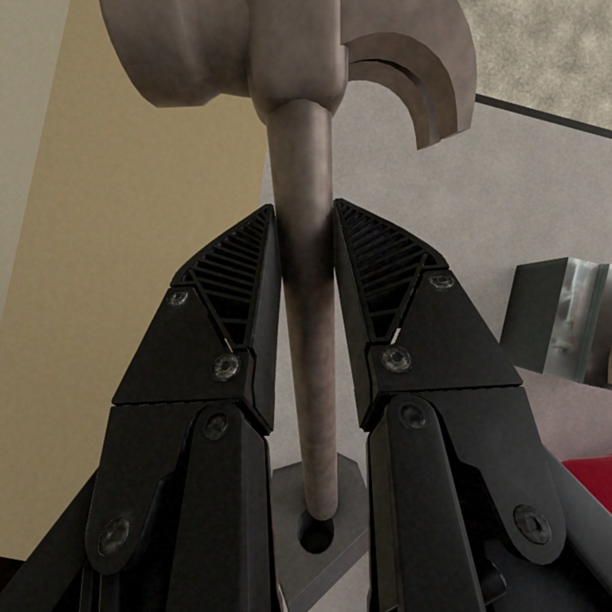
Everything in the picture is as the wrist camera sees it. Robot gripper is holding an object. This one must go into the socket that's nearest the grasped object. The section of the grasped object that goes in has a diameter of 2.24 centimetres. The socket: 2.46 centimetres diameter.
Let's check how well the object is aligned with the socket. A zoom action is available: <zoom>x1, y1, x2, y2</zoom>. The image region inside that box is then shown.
<zoom>230, 370, 430, 570</zoom>
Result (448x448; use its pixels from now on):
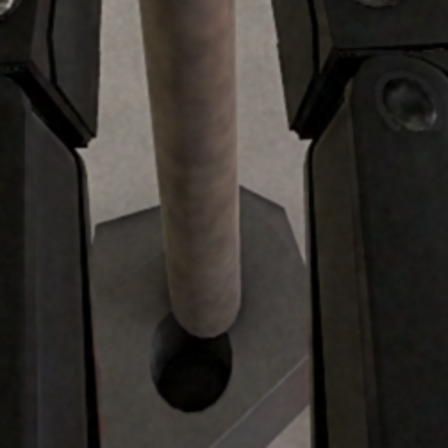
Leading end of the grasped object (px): (204,293)
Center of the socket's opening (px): (190,354)
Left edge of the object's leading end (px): (169,298)
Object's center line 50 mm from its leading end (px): (198,188)
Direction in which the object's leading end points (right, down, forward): [0.06, 0.92, 0.39]
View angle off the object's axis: 27°
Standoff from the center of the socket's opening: 1 mm
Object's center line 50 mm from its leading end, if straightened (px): (194,185)
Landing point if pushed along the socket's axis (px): (205,295)
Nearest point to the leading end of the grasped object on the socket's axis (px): (190,353)
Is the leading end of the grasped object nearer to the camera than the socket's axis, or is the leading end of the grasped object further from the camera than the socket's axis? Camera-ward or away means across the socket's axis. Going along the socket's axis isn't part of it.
Further
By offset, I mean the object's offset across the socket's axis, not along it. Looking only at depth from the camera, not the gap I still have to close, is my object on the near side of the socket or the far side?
It's on the far side.
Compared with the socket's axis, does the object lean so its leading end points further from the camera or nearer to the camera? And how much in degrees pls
Further, 1°
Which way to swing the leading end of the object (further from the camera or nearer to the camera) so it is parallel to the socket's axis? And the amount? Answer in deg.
Nearer, 1°
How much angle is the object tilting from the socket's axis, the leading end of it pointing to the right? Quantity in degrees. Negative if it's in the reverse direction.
-1
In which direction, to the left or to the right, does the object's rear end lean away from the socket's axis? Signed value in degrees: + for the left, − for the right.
-1
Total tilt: 2°
